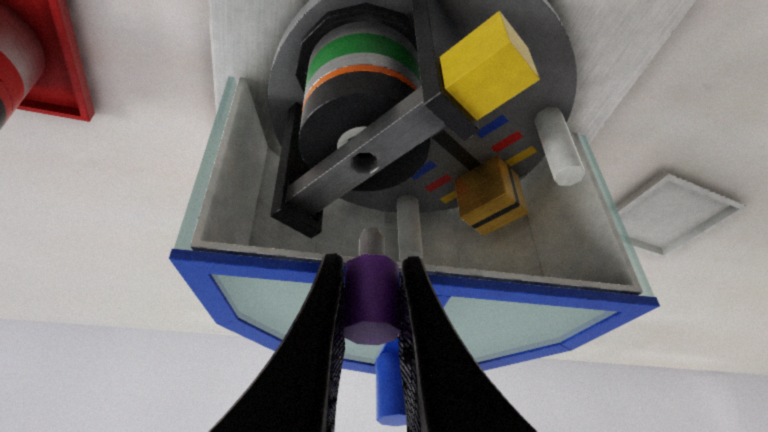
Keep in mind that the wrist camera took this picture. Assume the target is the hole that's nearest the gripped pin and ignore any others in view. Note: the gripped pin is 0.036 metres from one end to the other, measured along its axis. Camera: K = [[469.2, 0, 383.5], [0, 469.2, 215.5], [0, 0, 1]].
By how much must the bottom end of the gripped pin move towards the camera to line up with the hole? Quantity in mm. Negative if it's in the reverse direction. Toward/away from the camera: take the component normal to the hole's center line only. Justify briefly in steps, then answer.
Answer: Leading end at (371, 231), hole at (364, 163)
Gap along the axis ≈ 34.2 mm
Pushed straight in, it lands at (371, 159)
Its miss has a component of 4.4 px towards the camera
Scale that way ≈ 1.89 px/mm
Offset = 4.4 / 1.89 = 2.3 mm
Answer: -2.3

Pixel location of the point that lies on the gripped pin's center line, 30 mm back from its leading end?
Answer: (371, 314)

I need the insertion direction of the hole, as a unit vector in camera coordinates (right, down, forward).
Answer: [-0.02, -0.78, 0.63]

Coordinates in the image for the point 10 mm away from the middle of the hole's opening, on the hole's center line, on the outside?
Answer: (364, 182)

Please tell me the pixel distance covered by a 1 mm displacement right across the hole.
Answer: 2.6

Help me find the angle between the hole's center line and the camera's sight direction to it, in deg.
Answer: 45°

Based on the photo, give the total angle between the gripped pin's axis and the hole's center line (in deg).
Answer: 1°

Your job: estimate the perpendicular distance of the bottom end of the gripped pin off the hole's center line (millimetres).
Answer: 3.5 mm
